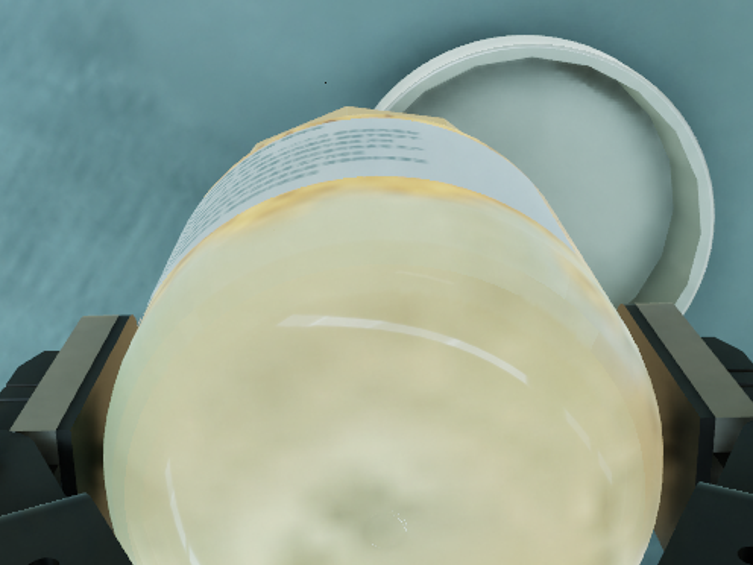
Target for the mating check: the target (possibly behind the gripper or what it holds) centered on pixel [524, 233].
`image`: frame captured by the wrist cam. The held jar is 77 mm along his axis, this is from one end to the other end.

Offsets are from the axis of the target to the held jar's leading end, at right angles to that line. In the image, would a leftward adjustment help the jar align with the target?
No
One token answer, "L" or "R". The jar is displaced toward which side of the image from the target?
L
